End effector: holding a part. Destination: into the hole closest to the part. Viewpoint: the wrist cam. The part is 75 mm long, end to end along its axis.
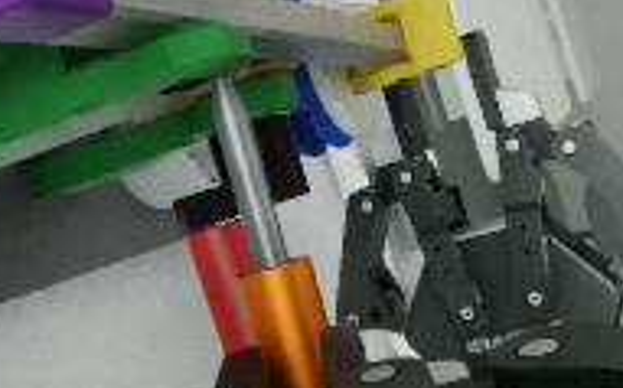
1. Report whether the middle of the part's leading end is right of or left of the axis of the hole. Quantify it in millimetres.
right, 6.0 mm
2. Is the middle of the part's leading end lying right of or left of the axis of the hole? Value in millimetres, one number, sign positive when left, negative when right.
-6.0
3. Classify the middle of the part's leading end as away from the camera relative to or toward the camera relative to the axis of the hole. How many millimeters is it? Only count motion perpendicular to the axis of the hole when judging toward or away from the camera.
Hard to tell from this view: probably between 11.0 mm toward and 5.0 mm away. A closer look or another angle would help.
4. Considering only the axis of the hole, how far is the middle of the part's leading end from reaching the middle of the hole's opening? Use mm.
1.2 mm
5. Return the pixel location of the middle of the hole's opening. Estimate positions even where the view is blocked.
[185, 85]
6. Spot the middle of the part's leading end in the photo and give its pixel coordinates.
[220, 80]
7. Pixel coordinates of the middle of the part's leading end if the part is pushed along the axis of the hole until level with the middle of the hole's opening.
[218, 73]
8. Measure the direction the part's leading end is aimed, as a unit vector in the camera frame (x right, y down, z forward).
[-0.27, -0.96, -0.01]
